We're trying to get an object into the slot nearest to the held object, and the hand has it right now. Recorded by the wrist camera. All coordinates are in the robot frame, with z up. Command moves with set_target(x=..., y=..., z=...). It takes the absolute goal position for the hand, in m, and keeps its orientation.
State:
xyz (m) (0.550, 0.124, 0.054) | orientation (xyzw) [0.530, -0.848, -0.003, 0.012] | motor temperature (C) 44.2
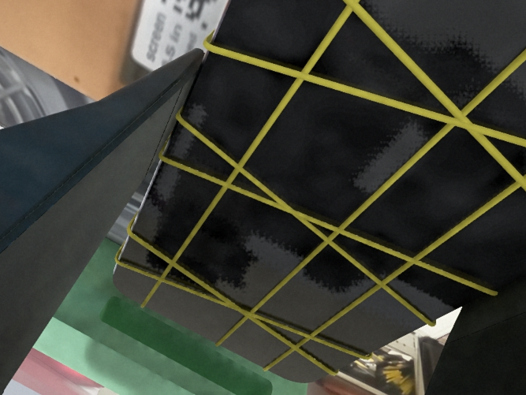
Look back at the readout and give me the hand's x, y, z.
(0.550, 0.124, 0.054)
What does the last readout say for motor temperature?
44.2 C
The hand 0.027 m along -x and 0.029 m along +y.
set_target(x=0.523, y=0.153, z=0.054)
